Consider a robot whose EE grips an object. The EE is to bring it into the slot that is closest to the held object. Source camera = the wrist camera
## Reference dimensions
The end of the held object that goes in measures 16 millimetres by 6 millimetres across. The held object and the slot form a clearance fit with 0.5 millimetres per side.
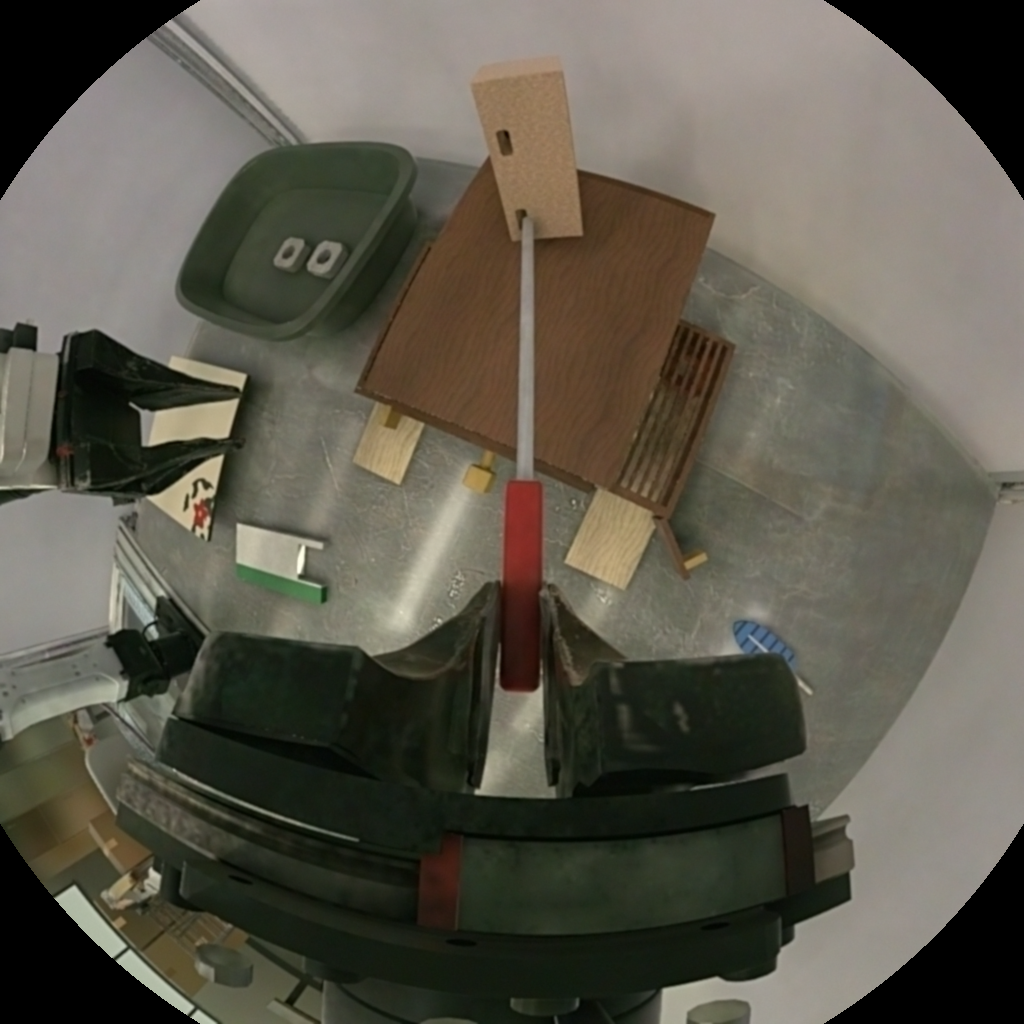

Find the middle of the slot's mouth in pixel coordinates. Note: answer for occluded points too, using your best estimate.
(522, 219)

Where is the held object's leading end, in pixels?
(527, 227)

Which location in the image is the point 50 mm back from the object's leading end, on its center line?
(527, 278)

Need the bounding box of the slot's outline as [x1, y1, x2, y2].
[515, 208, 529, 230]

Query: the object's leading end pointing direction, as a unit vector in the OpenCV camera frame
[0.03, -0.96, 0.27]

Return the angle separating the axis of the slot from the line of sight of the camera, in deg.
32°

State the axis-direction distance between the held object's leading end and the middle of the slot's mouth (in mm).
5 mm

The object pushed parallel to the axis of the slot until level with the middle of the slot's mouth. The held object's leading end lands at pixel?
(528, 222)

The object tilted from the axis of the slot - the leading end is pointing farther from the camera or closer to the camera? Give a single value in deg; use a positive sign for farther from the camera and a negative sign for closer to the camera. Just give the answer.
-2

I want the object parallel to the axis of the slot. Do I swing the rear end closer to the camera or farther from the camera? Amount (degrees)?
closer, 2°

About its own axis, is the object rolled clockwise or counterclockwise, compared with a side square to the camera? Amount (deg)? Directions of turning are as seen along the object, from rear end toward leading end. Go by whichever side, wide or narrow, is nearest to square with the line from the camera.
counterclockwise, 1°

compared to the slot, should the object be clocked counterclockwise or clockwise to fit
counterclockwise

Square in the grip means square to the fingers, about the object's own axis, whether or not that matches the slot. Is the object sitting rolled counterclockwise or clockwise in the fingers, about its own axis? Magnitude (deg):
clockwise, 2°

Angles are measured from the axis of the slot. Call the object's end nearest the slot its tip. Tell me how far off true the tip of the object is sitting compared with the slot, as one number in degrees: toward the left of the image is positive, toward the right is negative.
2°

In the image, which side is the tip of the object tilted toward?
Left

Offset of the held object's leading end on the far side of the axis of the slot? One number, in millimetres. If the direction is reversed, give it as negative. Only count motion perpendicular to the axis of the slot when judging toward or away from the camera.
2

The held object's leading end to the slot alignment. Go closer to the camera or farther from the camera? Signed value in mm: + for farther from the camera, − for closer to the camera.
-2
